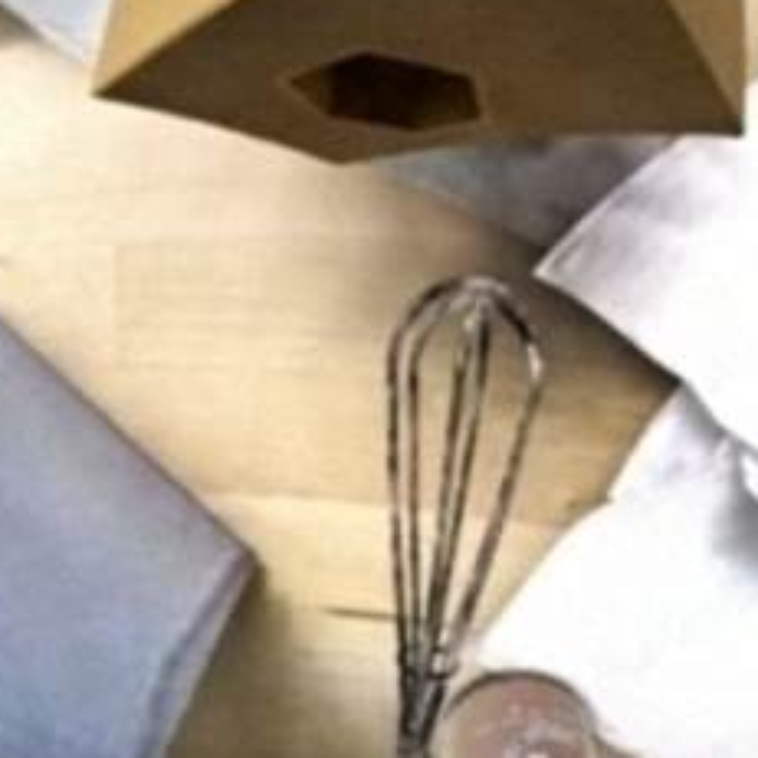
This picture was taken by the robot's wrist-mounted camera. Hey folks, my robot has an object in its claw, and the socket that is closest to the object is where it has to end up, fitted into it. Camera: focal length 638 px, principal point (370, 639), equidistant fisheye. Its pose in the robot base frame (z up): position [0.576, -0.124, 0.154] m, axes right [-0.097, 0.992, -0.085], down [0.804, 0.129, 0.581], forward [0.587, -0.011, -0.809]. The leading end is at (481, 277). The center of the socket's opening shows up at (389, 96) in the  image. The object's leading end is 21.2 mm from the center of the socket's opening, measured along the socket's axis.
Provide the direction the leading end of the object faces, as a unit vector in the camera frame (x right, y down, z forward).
[0.10, -0.87, -0.49]

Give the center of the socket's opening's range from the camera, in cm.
8.0 cm

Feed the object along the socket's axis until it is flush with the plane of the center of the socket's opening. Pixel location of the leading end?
(501, 109)

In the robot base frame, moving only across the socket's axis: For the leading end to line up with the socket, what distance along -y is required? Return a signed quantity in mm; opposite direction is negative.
12

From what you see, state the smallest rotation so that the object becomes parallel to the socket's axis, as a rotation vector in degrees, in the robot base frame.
[0, -6, -1]

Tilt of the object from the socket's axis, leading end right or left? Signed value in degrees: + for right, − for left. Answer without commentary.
-0.6

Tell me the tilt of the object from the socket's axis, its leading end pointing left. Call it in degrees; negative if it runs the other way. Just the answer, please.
0.6

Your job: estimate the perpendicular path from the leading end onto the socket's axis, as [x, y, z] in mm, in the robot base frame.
[0.0, -12.4, -0.2]

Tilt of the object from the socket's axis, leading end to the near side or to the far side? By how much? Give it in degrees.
6.1 degrees to the near side

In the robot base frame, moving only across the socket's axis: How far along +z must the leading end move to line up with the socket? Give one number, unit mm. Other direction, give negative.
0

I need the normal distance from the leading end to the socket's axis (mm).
12
